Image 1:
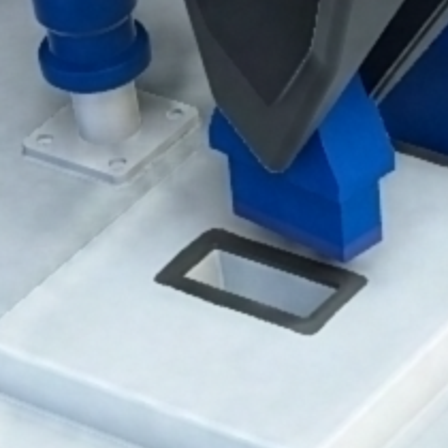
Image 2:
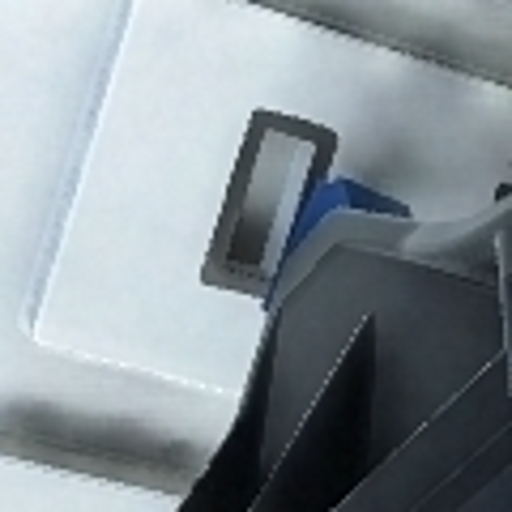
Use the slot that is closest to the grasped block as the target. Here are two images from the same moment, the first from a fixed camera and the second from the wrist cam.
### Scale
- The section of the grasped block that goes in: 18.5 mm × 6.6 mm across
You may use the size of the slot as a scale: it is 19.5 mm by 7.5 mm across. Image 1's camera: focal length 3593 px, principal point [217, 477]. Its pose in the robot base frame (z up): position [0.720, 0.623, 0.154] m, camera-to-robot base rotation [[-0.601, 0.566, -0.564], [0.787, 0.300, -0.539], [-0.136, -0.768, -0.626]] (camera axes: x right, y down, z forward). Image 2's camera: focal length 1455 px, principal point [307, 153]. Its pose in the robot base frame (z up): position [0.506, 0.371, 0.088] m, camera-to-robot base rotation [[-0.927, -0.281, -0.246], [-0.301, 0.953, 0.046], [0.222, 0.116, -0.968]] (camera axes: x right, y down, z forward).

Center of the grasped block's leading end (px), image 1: [307, 226]
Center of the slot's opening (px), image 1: [259, 279]
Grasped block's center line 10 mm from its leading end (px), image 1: [301, 154]
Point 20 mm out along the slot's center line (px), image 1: [237, 141]
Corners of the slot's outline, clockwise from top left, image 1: [176, 274], [214, 241], [343, 285], [306, 319]
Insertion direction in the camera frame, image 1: [0.14, 0.77, 0.63]
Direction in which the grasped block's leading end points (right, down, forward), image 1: [0.09, 0.81, 0.58]
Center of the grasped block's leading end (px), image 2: [312, 251]
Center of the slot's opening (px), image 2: [270, 206]
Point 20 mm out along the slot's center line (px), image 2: [303, 231]
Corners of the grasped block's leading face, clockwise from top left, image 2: [319, 176], [363, 196], [304, 326], [260, 308]
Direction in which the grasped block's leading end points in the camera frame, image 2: [-0.29, -0.14, 0.95]
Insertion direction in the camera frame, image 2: [-0.22, -0.12, 0.97]
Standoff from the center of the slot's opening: 5.3 mm
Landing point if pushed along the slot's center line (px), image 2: [303, 244]
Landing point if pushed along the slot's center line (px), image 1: [312, 262]
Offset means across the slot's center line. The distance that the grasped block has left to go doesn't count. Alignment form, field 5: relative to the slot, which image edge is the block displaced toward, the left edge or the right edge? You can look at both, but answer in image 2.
Right edge
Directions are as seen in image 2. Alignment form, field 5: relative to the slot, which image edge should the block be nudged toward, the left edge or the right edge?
Left edge
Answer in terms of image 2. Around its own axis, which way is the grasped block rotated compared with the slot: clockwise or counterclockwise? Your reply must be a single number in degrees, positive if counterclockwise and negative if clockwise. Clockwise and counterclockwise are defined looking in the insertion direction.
-7
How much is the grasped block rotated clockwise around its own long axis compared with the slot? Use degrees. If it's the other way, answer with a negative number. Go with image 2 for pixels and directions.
7
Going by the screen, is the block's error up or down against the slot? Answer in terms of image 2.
The error is down on the screen.
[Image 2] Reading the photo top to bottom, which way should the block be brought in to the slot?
Toward the top
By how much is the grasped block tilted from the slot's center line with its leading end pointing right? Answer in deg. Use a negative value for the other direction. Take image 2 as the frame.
-4
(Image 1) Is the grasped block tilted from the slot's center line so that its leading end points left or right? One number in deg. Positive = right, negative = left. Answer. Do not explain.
-3
